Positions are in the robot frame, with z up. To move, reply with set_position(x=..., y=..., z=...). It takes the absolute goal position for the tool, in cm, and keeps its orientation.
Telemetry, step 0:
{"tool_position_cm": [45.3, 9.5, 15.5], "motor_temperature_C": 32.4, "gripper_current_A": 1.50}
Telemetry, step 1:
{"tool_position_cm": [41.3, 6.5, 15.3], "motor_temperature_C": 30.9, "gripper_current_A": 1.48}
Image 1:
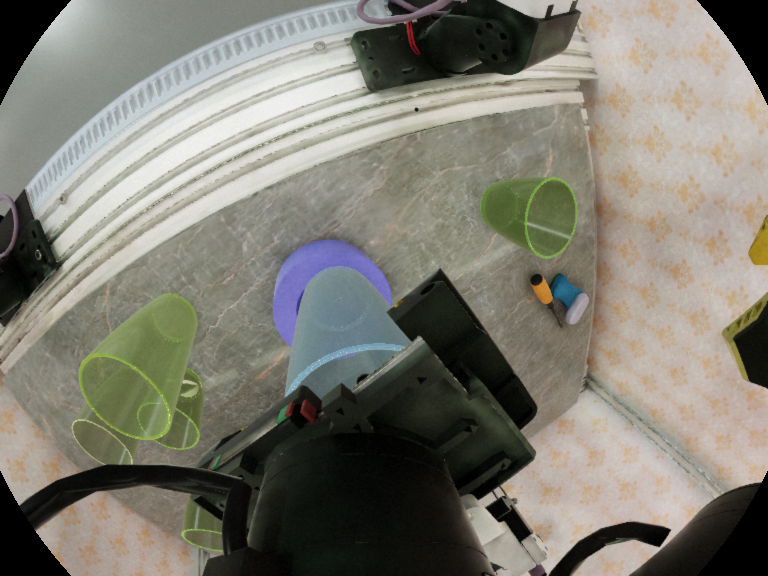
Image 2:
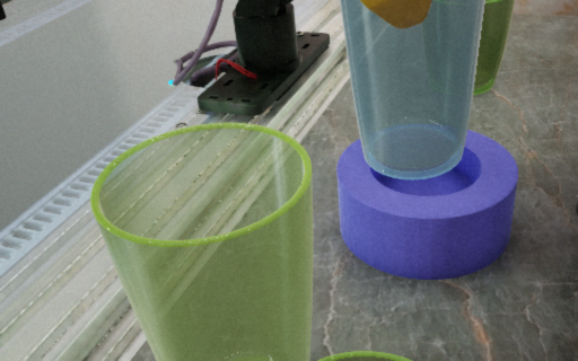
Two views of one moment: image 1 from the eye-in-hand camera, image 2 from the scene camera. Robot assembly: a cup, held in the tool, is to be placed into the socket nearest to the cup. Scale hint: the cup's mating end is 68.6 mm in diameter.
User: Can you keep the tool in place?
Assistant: set_position(x=41.3, y=6.5, z=15.3)
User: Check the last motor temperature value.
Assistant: 30.9 C
